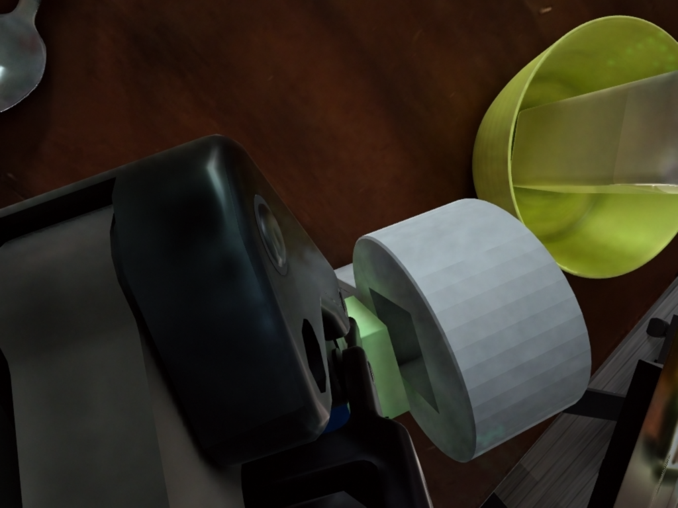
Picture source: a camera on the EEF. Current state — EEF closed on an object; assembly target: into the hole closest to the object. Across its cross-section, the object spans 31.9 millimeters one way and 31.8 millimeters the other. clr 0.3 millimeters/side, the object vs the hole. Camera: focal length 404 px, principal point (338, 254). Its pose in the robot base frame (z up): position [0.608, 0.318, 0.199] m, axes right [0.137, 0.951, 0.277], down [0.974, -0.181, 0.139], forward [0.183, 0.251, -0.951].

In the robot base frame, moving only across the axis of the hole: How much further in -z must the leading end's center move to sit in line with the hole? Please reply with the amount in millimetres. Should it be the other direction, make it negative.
-14.7
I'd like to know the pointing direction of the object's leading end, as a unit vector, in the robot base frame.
[-0.17, 0.98, 0.01]
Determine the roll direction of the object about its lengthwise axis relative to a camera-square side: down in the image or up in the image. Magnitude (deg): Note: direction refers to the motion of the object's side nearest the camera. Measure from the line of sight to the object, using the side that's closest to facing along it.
31° down
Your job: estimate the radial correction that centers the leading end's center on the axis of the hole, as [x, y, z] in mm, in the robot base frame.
[-5.9, -1.0, 14.7]
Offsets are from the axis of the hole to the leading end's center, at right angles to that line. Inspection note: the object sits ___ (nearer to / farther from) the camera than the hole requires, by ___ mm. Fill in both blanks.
Farther from, 15.8 mm
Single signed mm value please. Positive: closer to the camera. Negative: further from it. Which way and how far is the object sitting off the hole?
-15.8
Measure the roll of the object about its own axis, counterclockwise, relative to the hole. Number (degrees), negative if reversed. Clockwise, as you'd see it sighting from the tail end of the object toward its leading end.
-4
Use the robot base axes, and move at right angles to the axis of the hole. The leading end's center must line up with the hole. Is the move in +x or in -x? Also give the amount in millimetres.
5.9 mm -x
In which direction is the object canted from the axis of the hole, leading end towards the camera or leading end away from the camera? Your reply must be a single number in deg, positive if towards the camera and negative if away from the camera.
0
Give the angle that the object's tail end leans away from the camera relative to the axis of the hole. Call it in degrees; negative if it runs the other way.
0
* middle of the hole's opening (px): (400, 344)
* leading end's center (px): (379, 348)
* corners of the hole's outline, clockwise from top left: (368, 286), (410, 313), (439, 414), (393, 368)
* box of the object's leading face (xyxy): [353, 295, 411, 410]
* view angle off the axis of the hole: 74°
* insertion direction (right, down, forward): [0.91, -0.35, 0.22]
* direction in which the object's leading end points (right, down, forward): [0.91, -0.35, 0.21]
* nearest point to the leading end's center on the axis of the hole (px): (392, 348)
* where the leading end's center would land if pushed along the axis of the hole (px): (387, 345)
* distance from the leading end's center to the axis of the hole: 15.8 mm
